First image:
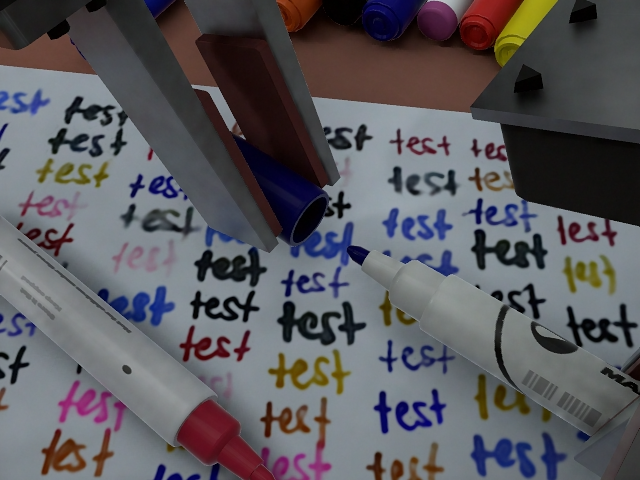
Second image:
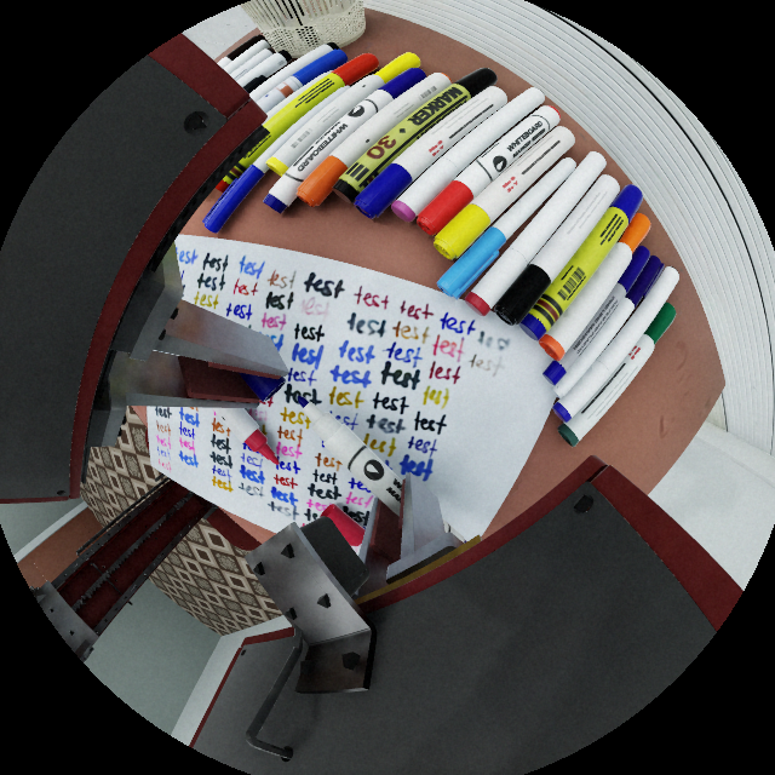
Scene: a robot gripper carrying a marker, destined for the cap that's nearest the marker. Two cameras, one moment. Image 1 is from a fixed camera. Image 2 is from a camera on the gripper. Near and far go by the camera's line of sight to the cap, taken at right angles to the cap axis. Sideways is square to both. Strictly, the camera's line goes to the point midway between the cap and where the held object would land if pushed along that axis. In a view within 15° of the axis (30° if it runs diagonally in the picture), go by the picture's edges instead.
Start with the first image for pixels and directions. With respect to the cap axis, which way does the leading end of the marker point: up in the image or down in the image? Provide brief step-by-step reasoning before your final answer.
Leading end at [346, 247]
50 mm back along its center line: [521, 352]
If it were straight, that would be at [515, 361]
The difference has a component of 11.2 px up in the image
At about 4.26 px/mm, that's 11.2 / 4.26 = 2.6 mm
Its rear end leans asin(2.6 / 50) = 3° that way, so its leading end points down in the image
Answer: down

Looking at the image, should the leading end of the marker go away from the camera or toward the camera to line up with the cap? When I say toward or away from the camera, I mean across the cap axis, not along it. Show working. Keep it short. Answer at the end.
The first image: leading end at [346, 247], cap at [310, 220]
The second image: leading end at [297, 395], cap at [274, 391]
Let g be the gap along the axis, d the offset away from the first image's camera, and s the offset downward in the first image
s ≈ 0.5 mm
In the first image it looks 11.8 mm out along the axis: 0.94 g + 0.34 d = 11.8
In the second image it looks 7.3 mm across the axis (right is positive): 0.82 d - 0.58 s = 7.3
Solving: g = 9.2 mm, d = 9.3 mm
Answer: toward

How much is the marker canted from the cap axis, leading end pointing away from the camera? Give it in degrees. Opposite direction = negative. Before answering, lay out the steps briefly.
If it were straight, the marker would be seen about 74° from end-on
It's seen about 72° from end-on
Its rear end leans 74 - 72 = 2° toward the camera, so its leading end points away from the camera
Answer: +2
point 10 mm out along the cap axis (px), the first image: [341, 241]
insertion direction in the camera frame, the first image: [-0.78, -0.54, 0.31]
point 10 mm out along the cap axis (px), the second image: [288, 406]
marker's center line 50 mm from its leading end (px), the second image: [364, 464]
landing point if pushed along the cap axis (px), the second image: [286, 383]
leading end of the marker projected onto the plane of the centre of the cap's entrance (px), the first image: [318, 228]
